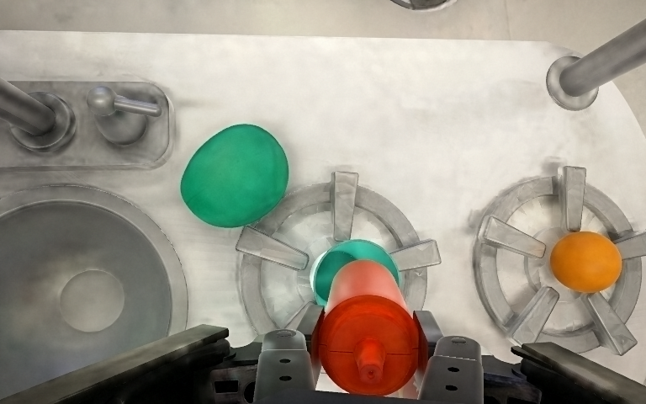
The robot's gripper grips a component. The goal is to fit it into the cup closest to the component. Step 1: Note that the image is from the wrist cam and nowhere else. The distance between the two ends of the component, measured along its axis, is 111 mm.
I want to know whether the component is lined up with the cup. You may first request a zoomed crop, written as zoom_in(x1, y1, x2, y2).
zoom_in(240, 84, 560, 404)
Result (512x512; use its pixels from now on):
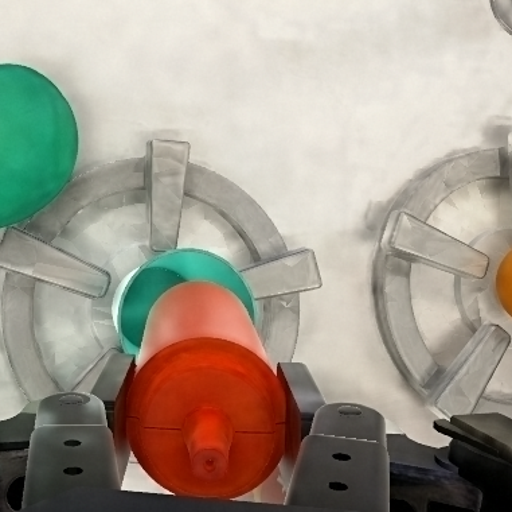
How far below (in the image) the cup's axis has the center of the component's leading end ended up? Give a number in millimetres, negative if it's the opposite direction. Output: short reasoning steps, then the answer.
Leading end at (198,333), cup at (188,320)
Gap along the axis ≈ 10.3 mm
Pushed straight in, it lands at (191,330)
Its miss has a component of 10.7 px toward the bottom of the picture
Scale that way ≈ 3.0 px/mm
Offset = 10.7 / 3.0 = 3.6 mm
Answer: +3.6
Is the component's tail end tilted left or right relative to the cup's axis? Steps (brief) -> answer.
Leading end at (198,333)
50 mm back along its center line: (202,375)
If it were straight, that would be at (241,350)
The difference has a component of 37.6 px left
At about 3.77 px/mm, that's 37.6 / 3.77 = 10.0 mm
Its tail end leans asin(10.0 / 50) = 12° that way, so its leading end points right
Answer: left
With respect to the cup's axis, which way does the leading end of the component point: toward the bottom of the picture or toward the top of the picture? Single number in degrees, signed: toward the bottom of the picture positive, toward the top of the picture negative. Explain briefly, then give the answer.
Leading end at (198,333)
50 mm back along its center line: (202,375)
If it were straight, that would be at (241,350)
The difference has a component of 25.1 px toward the bottom of the picture
At about 3.95 px/mm, that's 25.1 / 3.95 = 6.4 mm
Its tail end leans asin(6.4 / 50) = 7° that way, so its leading end points toward the top of the picture
Answer: -7
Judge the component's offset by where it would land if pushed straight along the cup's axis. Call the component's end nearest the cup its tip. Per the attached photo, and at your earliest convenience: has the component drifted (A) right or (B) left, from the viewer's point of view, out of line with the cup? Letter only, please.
A
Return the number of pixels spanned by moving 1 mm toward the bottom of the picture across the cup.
3.0
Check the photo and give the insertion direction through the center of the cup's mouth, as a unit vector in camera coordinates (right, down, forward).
[-0.13, 0.10, 0.99]
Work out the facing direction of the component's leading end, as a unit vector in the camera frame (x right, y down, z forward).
[0.07, -0.02, 1.00]
